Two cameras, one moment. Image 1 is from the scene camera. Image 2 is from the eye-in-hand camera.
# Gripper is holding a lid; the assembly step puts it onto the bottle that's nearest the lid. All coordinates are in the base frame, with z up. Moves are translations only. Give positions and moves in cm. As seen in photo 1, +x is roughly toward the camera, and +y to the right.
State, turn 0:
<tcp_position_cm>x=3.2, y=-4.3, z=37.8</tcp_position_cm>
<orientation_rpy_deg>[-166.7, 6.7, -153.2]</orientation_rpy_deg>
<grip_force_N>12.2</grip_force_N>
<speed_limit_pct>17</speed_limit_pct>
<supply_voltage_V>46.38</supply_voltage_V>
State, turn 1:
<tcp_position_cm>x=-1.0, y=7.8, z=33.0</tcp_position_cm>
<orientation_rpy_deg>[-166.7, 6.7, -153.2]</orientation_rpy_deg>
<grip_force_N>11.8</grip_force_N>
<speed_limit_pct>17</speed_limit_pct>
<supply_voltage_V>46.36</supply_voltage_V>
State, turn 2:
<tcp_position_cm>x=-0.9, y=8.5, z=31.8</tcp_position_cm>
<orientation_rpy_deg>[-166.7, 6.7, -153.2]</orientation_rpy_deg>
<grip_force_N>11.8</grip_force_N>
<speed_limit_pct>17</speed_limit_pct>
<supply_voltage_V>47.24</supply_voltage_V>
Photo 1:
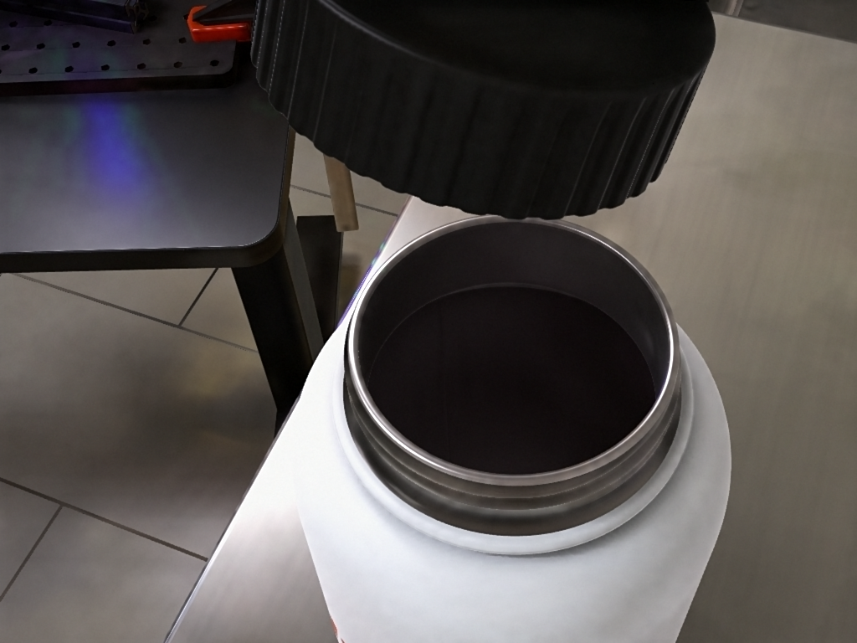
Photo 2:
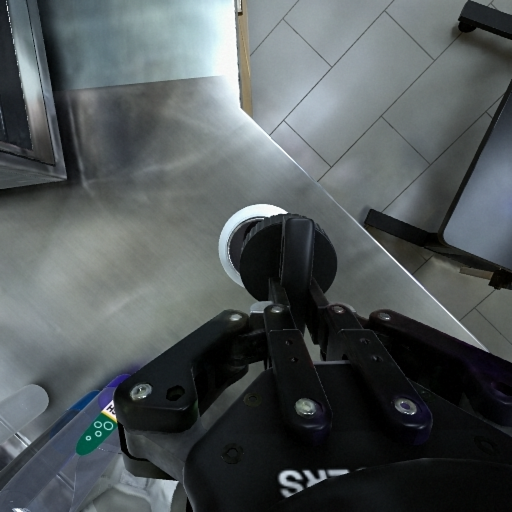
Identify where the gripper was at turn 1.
x=-1.0, y=7.8, z=33.0
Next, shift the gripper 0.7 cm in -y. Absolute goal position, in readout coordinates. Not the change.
x=-0.9, y=7.8, z=31.8
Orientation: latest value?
[-166.7, 6.7, -153.2]
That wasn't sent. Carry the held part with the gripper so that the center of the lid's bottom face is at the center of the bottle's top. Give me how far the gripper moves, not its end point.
x=2.1, y=0.9, z=-4.0
